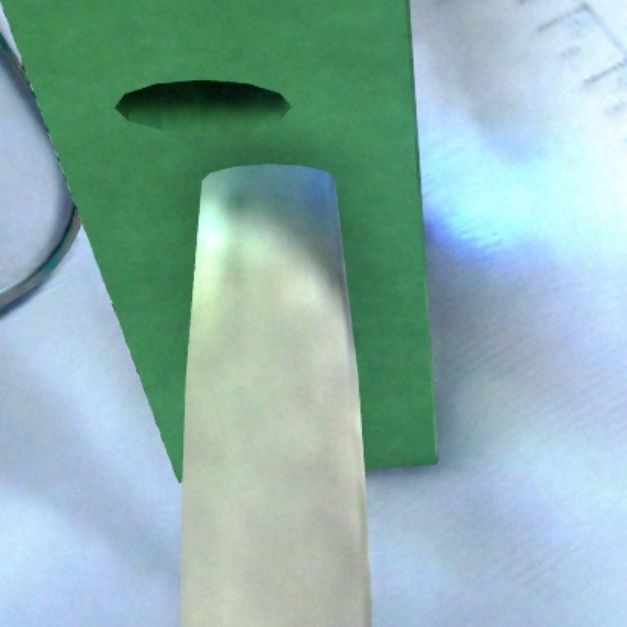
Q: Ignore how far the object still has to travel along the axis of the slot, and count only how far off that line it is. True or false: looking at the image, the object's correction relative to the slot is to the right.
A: False
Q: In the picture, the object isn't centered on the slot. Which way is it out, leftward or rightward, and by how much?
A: Rightward, 4.9 mm
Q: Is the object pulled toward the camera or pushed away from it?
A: pulled
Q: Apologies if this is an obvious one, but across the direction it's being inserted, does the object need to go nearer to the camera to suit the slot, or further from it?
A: further
